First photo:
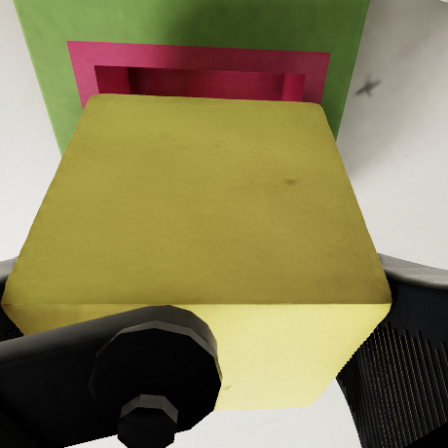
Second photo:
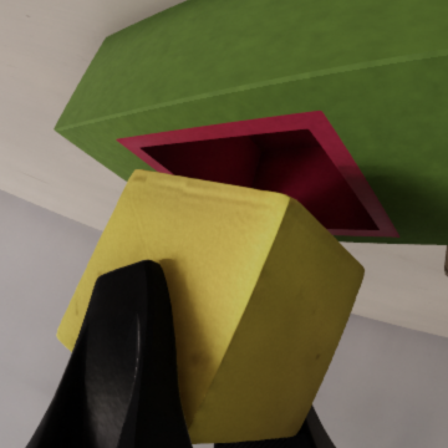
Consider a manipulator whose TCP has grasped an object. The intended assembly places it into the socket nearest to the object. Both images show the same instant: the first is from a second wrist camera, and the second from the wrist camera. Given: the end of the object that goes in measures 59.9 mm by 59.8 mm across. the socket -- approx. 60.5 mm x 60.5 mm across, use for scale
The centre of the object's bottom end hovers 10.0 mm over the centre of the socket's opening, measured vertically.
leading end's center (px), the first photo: [207, 184]
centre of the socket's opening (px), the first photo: [202, 163]
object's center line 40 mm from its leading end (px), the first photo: [206, 291]
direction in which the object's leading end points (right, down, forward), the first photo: [-0.05, -0.76, 0.65]
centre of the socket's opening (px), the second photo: [264, 190]
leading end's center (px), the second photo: [254, 221]
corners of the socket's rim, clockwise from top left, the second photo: [139, 147], [307, 127], [380, 230], [239, 225]
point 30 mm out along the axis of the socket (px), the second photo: [237, 279]
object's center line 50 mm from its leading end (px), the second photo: [190, 366]
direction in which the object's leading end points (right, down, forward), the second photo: [0.40, -0.87, 0.28]
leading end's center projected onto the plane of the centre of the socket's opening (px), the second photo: [262, 193]
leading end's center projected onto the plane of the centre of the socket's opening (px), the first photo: [208, 168]

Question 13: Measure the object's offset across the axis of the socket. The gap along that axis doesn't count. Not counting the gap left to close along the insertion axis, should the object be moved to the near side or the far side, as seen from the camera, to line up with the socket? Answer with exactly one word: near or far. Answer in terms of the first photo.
near

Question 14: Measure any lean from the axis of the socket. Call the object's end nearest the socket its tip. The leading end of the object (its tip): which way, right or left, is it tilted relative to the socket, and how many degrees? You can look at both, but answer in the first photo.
Left, 2°

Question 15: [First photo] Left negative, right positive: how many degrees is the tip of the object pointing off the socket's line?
-2°

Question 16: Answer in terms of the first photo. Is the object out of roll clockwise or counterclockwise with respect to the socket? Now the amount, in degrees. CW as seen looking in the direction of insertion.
clockwise, 1°

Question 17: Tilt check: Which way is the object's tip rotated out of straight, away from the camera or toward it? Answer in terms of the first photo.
The tip is rotated 8° toward the camera.

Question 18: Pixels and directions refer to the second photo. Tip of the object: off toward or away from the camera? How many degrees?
Toward, 7°
